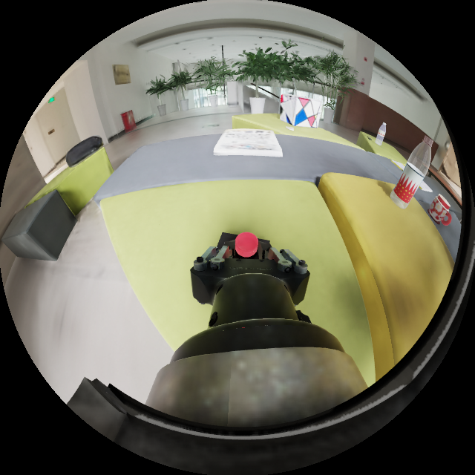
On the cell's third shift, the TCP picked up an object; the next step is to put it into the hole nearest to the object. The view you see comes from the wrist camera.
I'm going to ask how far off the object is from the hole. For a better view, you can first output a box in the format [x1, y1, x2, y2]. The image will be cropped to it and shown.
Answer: [210, 190, 310, 290]
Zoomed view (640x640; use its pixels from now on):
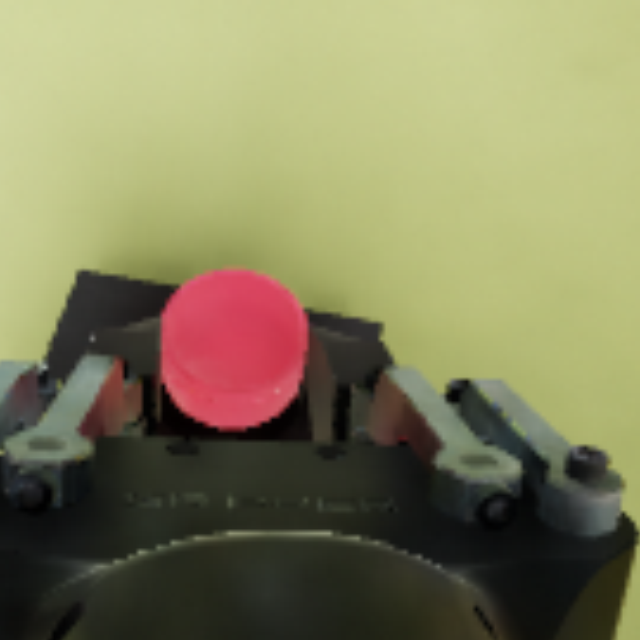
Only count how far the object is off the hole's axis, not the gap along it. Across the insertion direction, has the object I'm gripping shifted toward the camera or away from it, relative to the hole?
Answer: It has shifted away from the camera.
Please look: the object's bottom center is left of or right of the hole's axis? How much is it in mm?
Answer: 0.8 mm right
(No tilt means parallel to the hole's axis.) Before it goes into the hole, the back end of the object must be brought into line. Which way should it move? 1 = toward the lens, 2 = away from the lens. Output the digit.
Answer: 2
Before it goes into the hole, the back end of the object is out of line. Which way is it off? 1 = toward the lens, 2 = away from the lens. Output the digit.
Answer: 1
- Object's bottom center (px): (231, 370)
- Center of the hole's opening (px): (228, 384)
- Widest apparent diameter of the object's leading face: 136 px
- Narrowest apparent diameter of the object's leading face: 118 px
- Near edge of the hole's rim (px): (225, 451)
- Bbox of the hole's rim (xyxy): [150, 322, 305, 451]
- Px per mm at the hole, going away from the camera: 3.6
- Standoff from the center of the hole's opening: 1.4 mm
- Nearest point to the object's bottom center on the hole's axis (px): (228, 381)
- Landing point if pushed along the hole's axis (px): (231, 373)
